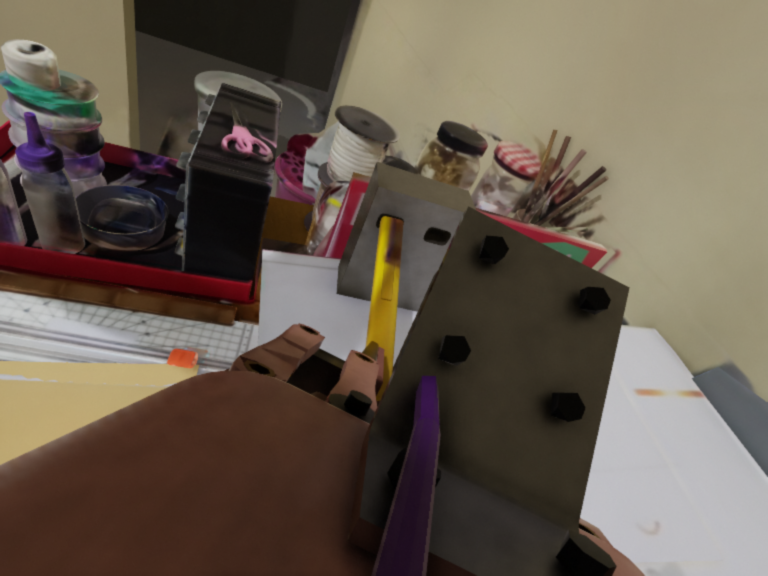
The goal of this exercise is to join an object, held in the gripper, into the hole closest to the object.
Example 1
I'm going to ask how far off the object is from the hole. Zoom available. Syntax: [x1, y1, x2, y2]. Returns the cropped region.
[340, 170, 470, 300]
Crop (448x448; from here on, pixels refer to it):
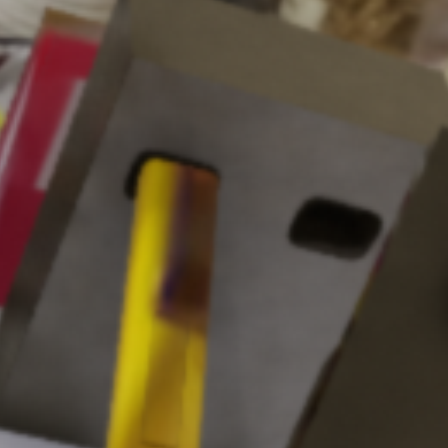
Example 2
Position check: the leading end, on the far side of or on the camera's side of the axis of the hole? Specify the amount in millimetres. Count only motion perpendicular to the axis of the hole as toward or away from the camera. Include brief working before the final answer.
Leading end at x=179, y=174, hole at x=172, y=184
Gap along the axis ≈ 9.4 mm
Pushed straight in, it lands at x=176, y=144
Its miss has a component of 39.1 px towards the camera
Scale that way ≈ 4.57 px/mm
Offset = 39.1 / 4.57 = 8.6 mm
Answer: camera's side, 8.6 mm
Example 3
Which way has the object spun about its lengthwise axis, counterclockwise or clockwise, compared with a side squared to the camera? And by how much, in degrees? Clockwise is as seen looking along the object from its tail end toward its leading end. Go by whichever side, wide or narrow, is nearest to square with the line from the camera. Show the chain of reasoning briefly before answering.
Across its leading end, its midline runs from x=144, y=165 to x=213, y=182
Square to the camera, that would run from x=142, y=170 to x=215, y=177
So it's rolled about 12° clockwise
Answer: clockwise, 12 deg
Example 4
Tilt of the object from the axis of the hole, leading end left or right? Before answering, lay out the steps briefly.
Leading end at x=179, y=174
50 mm back along its center line: x=156, y=408
If it were straight, that would be at x=198, y=363
The difference has a component of 46.9 px left
At about 6.51 px/mm, that's 46.9 / 6.51 = 7.2 mm
Its tail end leans asin(7.2 / 50) = 8° that way, so its leading end points right
Answer: right
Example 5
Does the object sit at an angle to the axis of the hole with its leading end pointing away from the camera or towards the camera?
towards
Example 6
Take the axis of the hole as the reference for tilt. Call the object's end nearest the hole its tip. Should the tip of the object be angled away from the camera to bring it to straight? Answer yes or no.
yes
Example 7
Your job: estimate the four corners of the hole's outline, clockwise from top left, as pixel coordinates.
x=139, y=145, x=227, y=170, x=203, y=221, x=117, y=198
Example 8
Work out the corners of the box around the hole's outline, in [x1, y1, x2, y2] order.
[117, 145, 227, 221]
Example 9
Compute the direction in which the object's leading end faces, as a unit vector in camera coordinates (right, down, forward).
[0.08, -0.83, 0.55]
